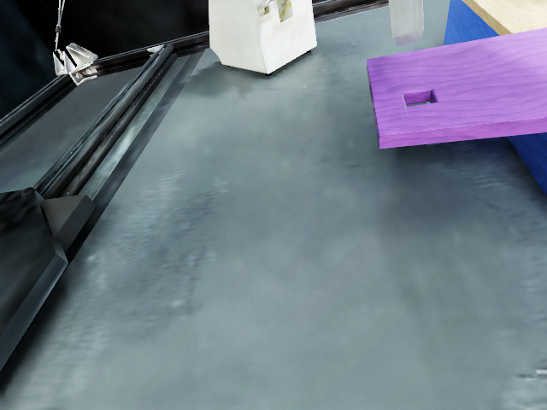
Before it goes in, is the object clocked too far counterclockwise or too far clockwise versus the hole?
clockwise

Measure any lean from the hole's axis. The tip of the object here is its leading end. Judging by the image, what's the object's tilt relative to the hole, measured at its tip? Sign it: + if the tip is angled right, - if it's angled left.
8.5°

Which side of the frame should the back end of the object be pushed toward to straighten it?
Right

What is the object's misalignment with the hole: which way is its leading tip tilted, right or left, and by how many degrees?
Right, 8.5 degrees

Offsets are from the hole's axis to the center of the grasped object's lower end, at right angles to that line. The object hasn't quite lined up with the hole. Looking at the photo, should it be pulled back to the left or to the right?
It should be pulled back to the right.

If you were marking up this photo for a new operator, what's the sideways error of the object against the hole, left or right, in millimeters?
Left, 5.6 mm

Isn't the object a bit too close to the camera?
Yes
